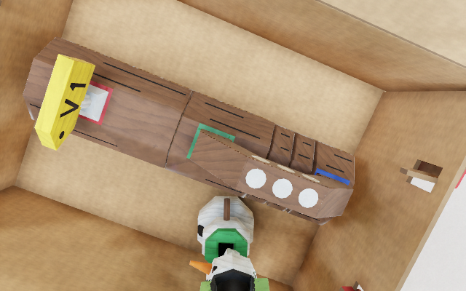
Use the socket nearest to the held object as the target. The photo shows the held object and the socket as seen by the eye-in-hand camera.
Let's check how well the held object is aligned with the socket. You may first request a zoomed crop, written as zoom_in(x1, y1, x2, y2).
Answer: zoom_in(180, 191, 280, 291)
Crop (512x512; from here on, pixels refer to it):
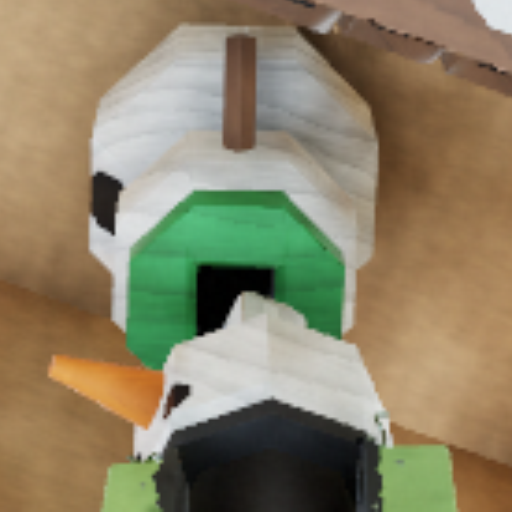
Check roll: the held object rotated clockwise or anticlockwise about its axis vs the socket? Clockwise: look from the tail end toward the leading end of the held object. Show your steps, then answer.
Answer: Across its leading end, its midline runs from [230, 306] to [284, 326]
Matched to the socket, that would run from [228, 316] to [287, 316]
So it's rolled about 22° clockwise
Answer: Clockwise
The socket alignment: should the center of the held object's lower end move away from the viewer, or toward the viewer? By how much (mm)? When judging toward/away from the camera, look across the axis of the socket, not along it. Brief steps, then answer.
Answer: Leading end at [257, 316], socket at [235, 308]
Gap along the axis ≈ 3.6 mm
Pushed straight in, it lands at [257, 301]
Its miss has a component of 6.5 px toward the viewer
Scale that way ≈ 8.17 px/mm
Offset = 6.5 / 8.17 = 0.8 mm
Answer: Away, 0.8 mm
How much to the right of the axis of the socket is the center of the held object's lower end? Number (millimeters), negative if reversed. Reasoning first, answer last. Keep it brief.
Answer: Leading end at [257, 316], socket at [235, 308]
Gap along the axis ≈ 3.6 mm
Pushed straight in, it lands at [257, 301]
Its miss has a component of 21.9 px to the right
Scale that way ≈ 8.69 px/mm
Offset = 21.9 / 8.69 = 2.5 mm
Answer: 2.5
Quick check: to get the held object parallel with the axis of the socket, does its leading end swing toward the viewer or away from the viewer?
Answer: Away
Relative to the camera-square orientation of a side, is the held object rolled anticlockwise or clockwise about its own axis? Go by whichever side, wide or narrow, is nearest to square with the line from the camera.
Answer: Clockwise
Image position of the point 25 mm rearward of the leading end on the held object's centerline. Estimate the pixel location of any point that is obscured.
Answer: [265, 478]
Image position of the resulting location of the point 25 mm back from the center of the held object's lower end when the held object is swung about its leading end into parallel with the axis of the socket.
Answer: [263, 444]
